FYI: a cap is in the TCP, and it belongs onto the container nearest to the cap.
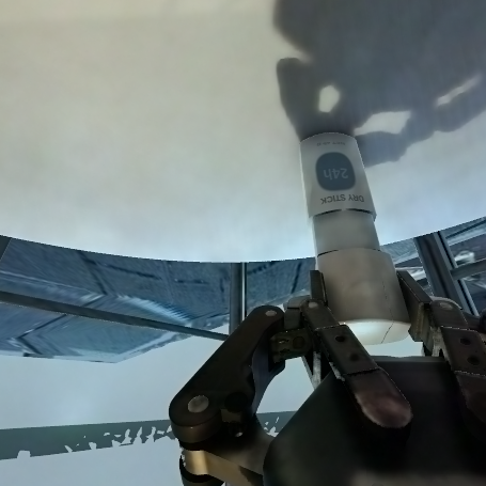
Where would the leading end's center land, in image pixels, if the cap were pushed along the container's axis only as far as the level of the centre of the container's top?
(351, 258)
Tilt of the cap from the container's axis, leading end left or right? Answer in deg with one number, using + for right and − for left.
1
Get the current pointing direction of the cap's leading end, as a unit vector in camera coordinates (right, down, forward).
[0.01, -0.75, 0.66]
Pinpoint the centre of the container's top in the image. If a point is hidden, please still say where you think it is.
(348, 258)
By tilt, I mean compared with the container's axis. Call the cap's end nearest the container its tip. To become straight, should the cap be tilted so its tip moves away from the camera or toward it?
It should be tilted so its tip moves toward the camera.
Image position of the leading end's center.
(352, 264)
